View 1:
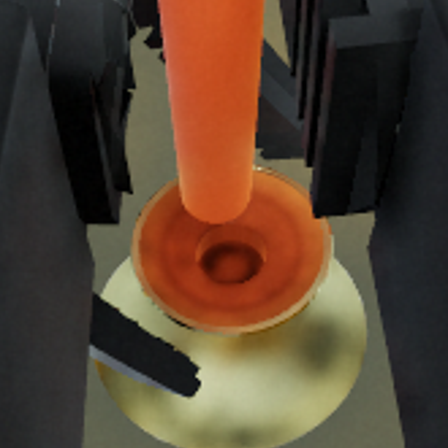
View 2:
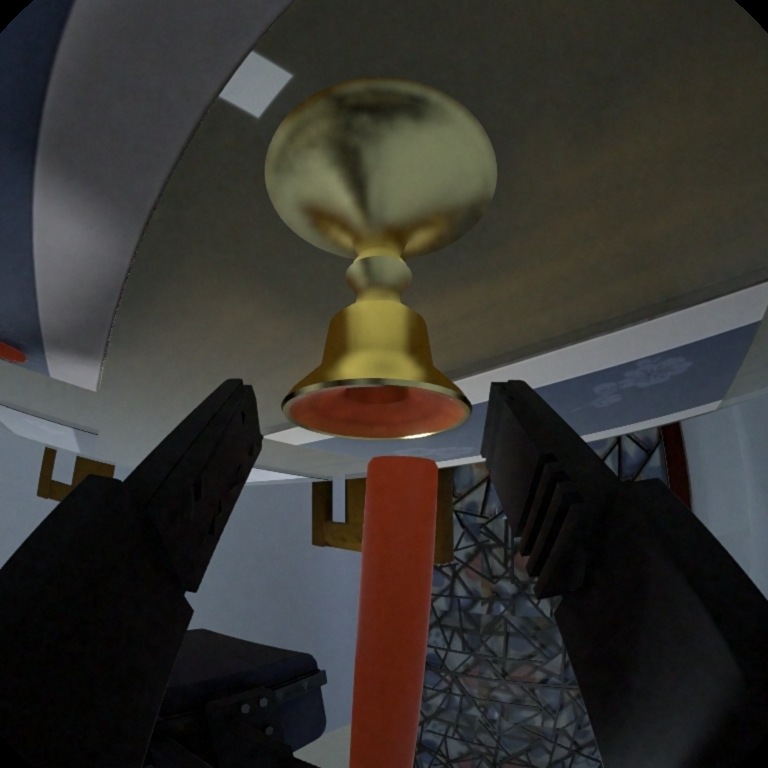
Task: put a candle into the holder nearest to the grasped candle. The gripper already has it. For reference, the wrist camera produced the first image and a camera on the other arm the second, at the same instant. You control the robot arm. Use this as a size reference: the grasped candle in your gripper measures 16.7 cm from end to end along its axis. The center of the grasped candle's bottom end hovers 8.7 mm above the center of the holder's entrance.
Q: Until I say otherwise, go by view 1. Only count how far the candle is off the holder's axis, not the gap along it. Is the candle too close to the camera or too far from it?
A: Too far

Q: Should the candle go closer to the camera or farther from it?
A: Closer

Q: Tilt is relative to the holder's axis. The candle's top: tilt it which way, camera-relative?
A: Away from the camera.

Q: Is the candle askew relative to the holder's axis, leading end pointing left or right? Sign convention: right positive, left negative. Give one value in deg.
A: 0

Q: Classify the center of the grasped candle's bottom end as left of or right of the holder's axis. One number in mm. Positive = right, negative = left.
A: -2.6
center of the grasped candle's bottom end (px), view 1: (216, 194)
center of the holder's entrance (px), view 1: (231, 244)
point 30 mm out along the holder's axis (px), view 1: (232, 176)
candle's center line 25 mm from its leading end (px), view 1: (214, 137)
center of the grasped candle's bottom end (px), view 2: (403, 460)
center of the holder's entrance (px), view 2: (376, 419)
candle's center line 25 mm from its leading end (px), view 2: (394, 610)
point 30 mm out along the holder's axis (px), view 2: (374, 584)
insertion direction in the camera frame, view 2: [0.01, -0.93, 0.37]
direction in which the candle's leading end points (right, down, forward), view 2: [0.06, -0.94, 0.34]
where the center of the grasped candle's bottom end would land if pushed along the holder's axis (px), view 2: (402, 410)
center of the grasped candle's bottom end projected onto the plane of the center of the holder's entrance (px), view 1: (216, 213)
